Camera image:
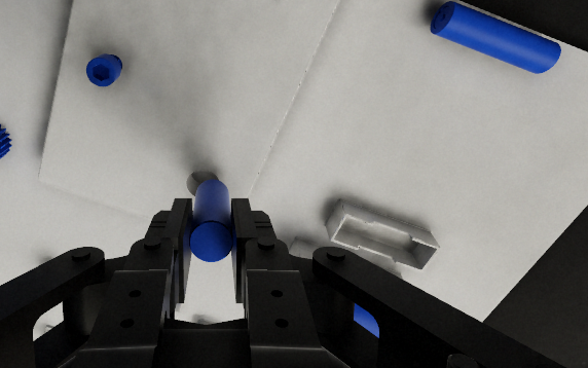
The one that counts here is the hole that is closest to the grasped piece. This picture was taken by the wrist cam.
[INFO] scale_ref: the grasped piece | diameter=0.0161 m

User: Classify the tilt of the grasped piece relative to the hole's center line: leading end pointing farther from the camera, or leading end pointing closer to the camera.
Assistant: farther
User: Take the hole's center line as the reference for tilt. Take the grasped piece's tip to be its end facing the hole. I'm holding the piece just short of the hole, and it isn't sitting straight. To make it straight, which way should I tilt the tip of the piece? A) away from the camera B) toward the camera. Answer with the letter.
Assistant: B
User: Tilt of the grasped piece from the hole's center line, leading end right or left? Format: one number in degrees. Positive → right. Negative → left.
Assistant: -2
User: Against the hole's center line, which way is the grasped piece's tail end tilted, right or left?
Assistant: right
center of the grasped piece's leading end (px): (212, 195)
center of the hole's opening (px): (203, 184)
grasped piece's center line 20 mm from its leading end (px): (212, 210)
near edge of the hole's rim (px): (205, 170)
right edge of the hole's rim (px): (219, 187)
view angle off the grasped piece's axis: 20 deg
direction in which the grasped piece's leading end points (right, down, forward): [-0.01, -0.16, 0.99]
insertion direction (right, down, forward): [0.07, -0.38, 0.92]
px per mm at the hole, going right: 2.0
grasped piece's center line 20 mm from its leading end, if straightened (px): (208, 220)
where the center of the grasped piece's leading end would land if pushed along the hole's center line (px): (214, 185)
